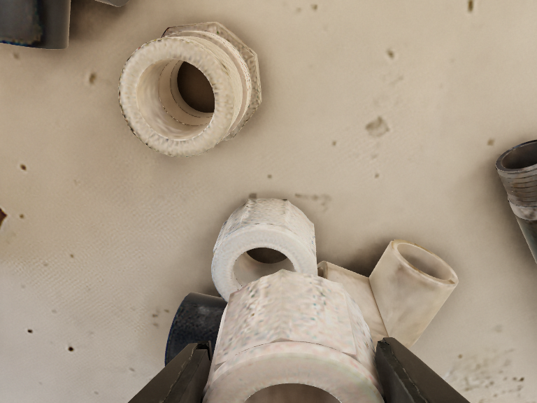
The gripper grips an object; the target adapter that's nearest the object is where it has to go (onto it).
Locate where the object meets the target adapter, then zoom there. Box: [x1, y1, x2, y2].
[170, 93, 480, 403]
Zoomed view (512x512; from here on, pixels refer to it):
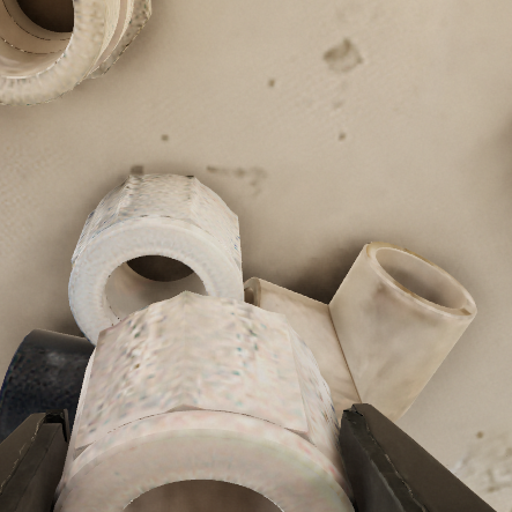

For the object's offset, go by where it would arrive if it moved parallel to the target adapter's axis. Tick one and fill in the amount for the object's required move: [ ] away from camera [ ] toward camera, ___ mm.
Away from camera, 7.3 mm

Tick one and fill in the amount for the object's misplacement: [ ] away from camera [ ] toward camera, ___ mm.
Toward camera, 7.3 mm

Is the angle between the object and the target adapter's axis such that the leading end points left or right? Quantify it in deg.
Left, 1°

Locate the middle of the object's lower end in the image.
(201, 394)

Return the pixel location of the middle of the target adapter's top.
(154, 301)

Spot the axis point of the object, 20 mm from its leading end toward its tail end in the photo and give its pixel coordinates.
(203, 500)

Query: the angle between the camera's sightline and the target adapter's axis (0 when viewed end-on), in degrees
34°

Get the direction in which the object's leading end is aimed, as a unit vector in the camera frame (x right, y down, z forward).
[0.05, -0.41, 0.91]

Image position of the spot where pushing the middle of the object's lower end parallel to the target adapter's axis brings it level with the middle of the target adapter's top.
(204, 276)

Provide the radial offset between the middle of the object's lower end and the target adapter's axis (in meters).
0.0123 m
